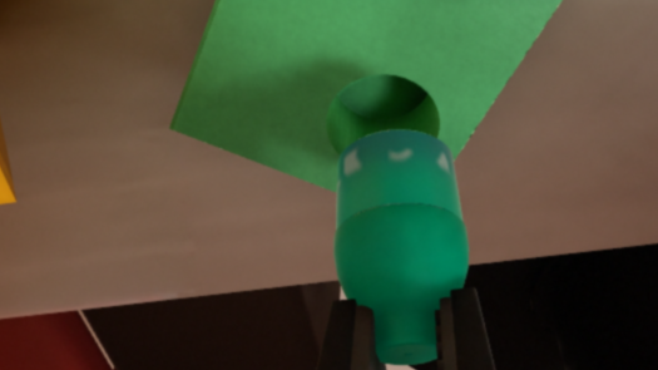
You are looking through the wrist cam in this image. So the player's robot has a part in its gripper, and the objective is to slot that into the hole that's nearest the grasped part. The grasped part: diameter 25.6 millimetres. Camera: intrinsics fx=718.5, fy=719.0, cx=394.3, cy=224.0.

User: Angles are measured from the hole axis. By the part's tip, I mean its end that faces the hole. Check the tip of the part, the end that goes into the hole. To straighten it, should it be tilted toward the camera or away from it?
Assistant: Away from it
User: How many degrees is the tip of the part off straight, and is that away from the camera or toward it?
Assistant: 22.0°, toward the camera
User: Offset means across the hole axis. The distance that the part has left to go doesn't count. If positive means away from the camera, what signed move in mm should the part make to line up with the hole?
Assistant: +5 mm
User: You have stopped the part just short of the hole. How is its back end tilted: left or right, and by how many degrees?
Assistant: Right, 1.7°
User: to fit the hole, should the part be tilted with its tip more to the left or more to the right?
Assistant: right
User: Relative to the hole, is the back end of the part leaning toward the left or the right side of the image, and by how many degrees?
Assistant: Toward the right side, 1.7 degrees
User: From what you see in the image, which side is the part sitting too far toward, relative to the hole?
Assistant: The right
